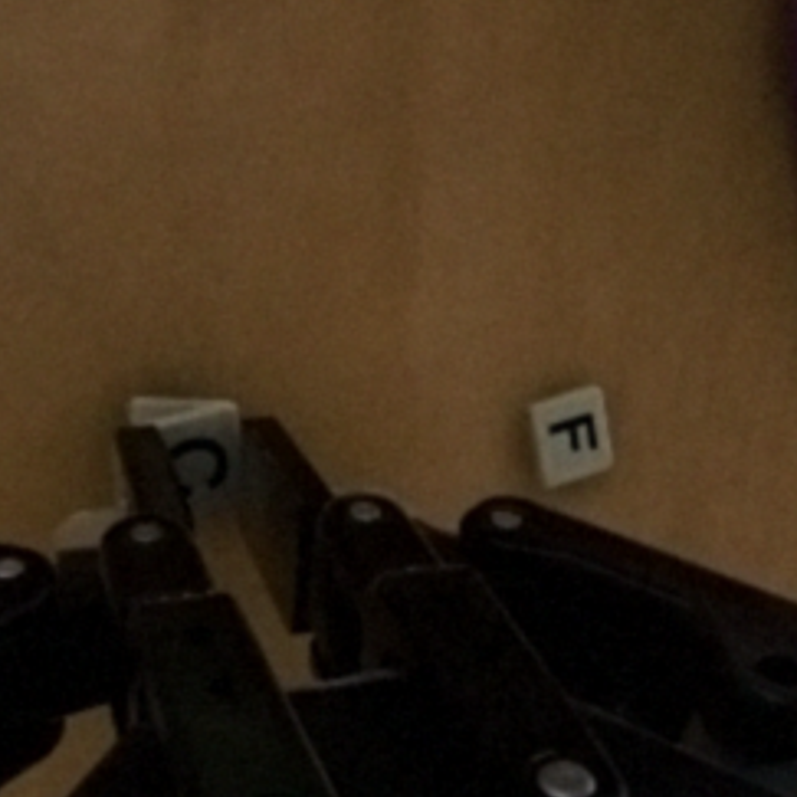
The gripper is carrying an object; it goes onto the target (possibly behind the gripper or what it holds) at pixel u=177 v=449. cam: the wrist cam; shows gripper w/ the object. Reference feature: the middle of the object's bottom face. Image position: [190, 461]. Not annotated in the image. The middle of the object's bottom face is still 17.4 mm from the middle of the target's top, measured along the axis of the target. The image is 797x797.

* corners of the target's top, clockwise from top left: [130, 398], [228, 401], [222, 498], [125, 496]
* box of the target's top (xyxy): [125, 398, 228, 498]
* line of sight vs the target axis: 10 degrees
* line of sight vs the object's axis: 22 degrees
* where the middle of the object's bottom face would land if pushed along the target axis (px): [178, 448]
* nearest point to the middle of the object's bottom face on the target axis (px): [189, 462]

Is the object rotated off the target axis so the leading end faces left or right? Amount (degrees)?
Can't tell exactly from this view: probably between 28 degrees left and 8 degrees right. A closer look or another angle would help.

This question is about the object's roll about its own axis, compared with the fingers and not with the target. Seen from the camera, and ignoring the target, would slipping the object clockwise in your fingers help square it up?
Yes

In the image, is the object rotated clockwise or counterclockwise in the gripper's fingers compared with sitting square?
counterclockwise

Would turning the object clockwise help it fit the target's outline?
Yes.

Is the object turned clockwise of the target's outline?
No.

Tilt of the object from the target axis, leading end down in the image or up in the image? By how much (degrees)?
Hard to tell from this view: probably between 17 degrees up and 19 degrees down. I'd look again from closer, or from another side.
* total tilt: 11 degrees
